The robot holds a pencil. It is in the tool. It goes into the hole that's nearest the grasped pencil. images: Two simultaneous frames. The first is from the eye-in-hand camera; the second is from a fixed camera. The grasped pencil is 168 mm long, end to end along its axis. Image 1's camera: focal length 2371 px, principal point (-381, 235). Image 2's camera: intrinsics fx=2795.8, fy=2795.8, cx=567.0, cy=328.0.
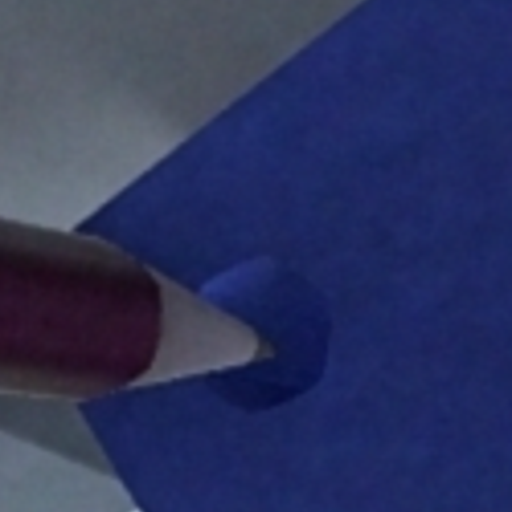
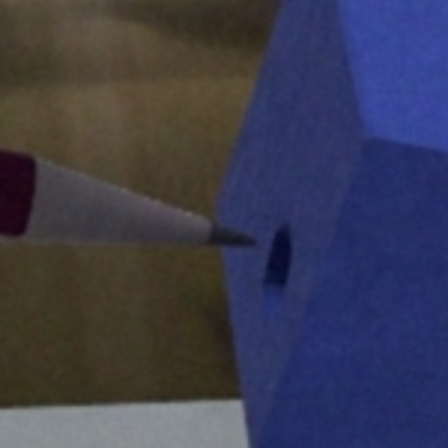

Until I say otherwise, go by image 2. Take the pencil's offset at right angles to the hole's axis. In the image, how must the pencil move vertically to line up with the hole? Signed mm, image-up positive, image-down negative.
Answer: -2.2 mm
